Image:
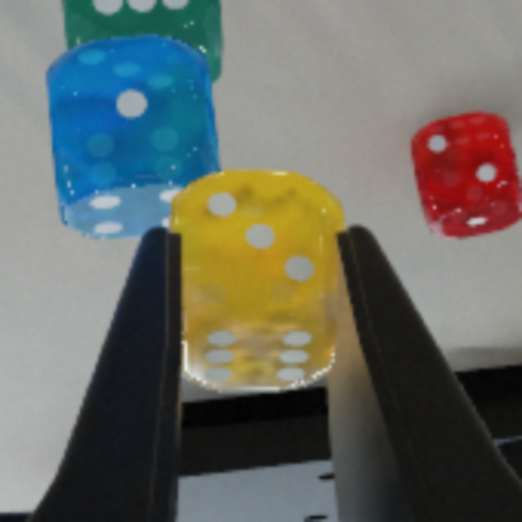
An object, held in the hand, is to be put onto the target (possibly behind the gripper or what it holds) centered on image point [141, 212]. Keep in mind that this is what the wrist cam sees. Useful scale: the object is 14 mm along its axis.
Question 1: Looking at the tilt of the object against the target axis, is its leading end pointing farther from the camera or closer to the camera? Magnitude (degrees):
Farther, 11°
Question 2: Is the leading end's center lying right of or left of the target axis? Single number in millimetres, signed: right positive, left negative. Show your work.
Leading end at (252, 210), target at (141, 212)
Gap along the axis ≈ 2.3 mm
Pushed straight on, it lands at (248, 185)
Its miss has a component of 109.9 px right
Scale that way ≈ 11.68 px/mm
Offset = 109.9 / 11.68 = 9.4 mm
=> 9.4
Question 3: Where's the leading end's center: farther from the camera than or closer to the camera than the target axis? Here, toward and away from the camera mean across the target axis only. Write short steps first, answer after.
Leading end at (252, 210), target at (141, 212)
Gap along the axis ≈ 2.3 mm
Pushed straight on, it lands at (248, 185)
Its miss has a component of 14.1 px closer to the camera
Scale that way ≈ 4.5 px/mm
Offset = 14.1 / 4.5 = 3.1 mm
=> Closer
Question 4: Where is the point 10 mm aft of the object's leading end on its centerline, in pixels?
(255, 313)
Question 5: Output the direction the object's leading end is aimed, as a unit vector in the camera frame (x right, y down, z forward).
[-0.05, -0.83, 0.56]
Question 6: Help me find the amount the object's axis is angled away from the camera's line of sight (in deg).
57°
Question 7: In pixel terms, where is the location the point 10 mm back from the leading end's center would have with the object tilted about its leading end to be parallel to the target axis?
(267, 321)
